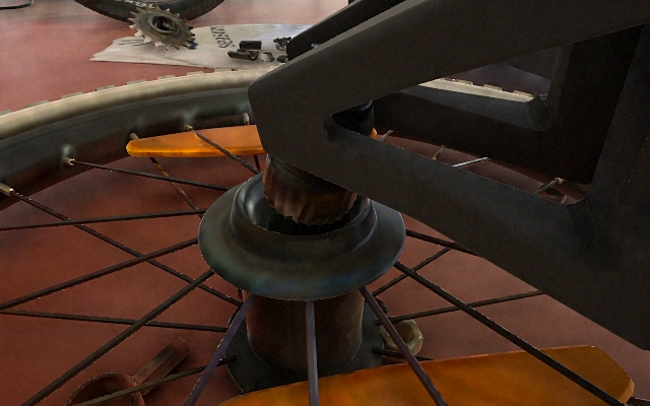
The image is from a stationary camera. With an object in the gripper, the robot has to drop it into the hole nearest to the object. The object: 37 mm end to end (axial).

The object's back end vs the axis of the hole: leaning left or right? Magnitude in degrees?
Right, 10 deg
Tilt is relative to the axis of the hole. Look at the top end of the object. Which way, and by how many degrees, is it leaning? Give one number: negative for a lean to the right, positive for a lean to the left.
-10°
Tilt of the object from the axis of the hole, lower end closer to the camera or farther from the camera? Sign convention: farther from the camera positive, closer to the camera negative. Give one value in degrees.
10
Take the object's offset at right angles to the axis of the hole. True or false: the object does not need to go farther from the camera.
False
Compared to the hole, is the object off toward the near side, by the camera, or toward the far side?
Toward the near side, 6.6 mm.
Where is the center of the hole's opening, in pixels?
(302, 195)
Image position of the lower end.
(307, 196)
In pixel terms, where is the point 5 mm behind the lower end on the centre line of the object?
(311, 181)
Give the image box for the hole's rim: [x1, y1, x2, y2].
[241, 165, 364, 234]
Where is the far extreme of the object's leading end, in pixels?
(308, 168)
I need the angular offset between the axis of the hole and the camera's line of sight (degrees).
57 deg
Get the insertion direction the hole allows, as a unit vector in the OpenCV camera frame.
[-0.02, 0.83, 0.56]
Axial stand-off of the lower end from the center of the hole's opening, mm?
4.1 mm
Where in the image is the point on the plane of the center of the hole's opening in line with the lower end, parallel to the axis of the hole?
(307, 209)
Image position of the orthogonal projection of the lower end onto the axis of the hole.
(302, 183)
